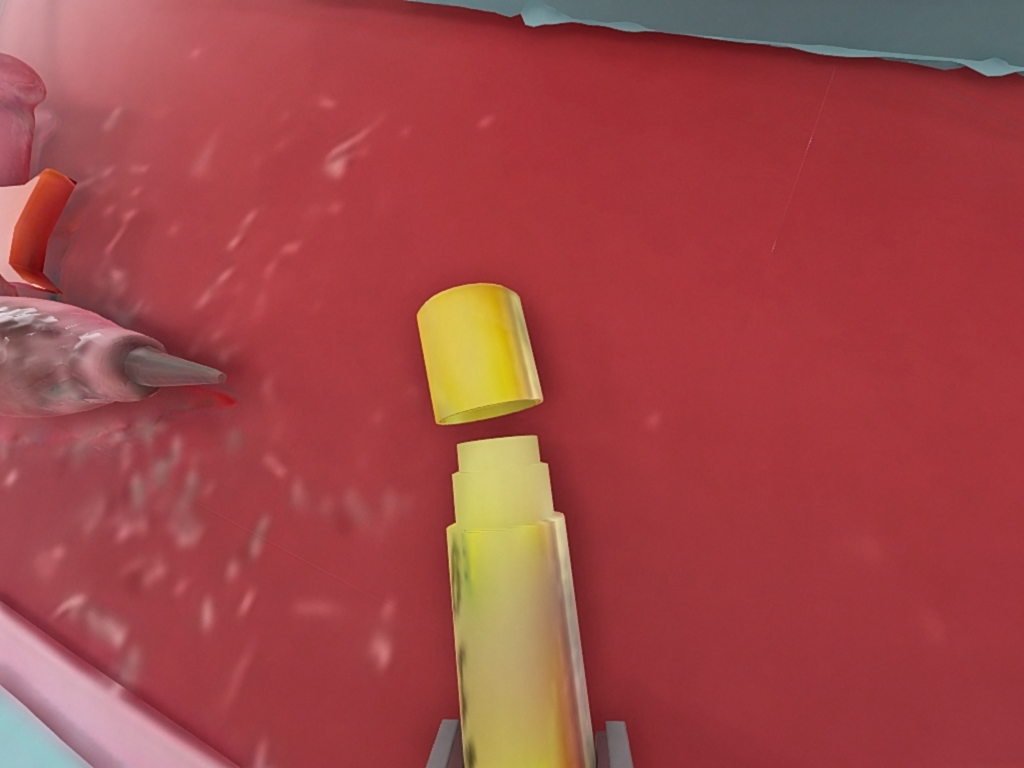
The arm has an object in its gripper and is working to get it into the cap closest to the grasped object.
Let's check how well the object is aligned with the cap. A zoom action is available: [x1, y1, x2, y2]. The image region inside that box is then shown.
[200, 260, 680, 740]
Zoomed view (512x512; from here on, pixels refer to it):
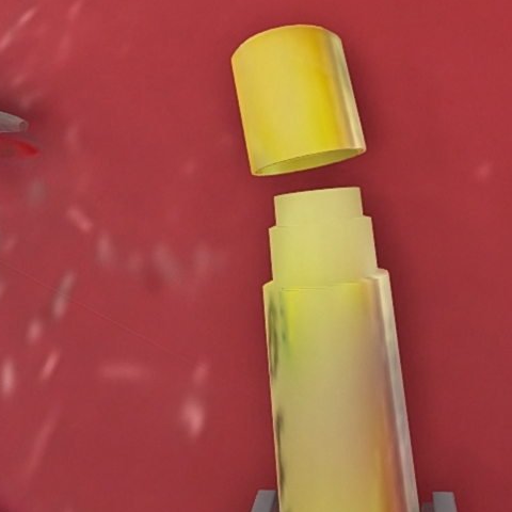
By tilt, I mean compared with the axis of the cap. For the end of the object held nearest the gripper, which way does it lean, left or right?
left
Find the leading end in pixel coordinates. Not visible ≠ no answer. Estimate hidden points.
(317, 192)
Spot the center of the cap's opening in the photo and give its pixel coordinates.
(309, 162)
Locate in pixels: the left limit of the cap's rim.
(259, 172)
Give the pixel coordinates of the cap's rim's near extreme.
(308, 155)
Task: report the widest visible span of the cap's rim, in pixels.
102
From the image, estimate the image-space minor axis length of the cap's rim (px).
13
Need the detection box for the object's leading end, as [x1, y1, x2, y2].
[274, 187, 359, 197]
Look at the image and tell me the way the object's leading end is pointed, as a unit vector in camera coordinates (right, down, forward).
[-0.11, -0.98, 0.19]
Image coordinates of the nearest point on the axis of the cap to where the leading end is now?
(316, 193)
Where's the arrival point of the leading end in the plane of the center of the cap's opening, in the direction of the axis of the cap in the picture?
(310, 160)
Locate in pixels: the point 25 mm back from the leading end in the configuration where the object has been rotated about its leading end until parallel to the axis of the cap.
(344, 322)
